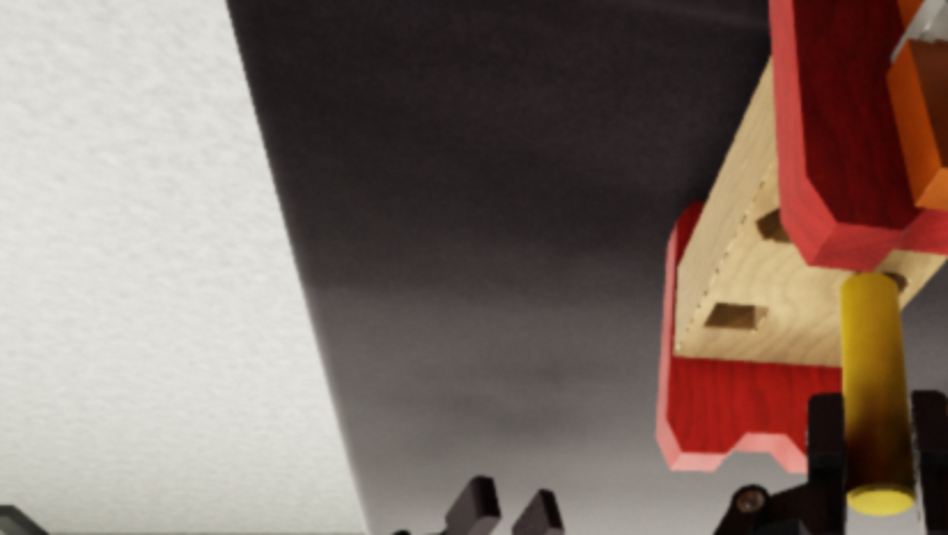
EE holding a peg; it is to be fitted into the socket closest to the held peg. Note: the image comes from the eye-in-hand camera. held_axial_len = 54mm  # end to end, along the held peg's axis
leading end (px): [868, 286]
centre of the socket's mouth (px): [879, 287]
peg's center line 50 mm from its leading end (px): [880, 483]
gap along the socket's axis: 1.5 mm
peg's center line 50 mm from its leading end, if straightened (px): [896, 491]

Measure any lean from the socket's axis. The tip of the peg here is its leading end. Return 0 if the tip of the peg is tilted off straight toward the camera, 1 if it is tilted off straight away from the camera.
1

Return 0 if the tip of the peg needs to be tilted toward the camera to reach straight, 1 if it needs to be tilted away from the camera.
0

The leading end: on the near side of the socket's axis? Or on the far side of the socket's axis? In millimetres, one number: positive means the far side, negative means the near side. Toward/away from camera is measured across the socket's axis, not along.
-4.2

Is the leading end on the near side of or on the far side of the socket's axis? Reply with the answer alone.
near side

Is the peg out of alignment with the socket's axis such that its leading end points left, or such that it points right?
right

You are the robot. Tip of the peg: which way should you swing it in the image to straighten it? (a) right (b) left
b
